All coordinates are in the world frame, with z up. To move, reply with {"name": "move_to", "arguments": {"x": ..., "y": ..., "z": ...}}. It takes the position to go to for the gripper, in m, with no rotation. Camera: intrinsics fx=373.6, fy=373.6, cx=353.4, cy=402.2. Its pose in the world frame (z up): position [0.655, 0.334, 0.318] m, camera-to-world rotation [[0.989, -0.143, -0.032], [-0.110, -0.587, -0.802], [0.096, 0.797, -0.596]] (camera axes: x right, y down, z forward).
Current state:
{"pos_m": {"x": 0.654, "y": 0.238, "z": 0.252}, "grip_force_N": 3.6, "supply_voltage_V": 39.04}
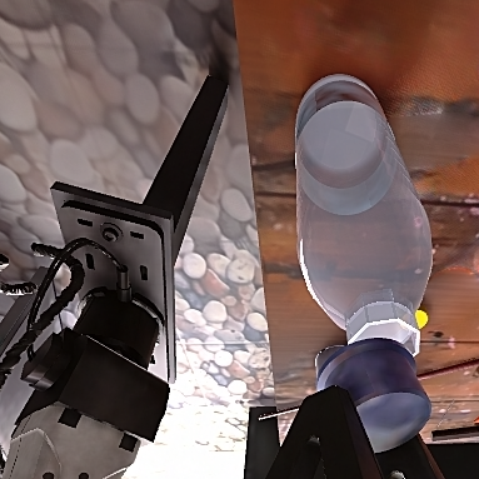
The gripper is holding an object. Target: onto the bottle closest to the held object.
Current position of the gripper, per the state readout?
{"x": 0.654, "y": 0.238, "z": 0.252}
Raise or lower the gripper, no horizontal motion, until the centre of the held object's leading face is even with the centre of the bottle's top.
{"name": "move_to", "arguments": {"x": 0.654, "y": 0.238, "z": 0.235}}
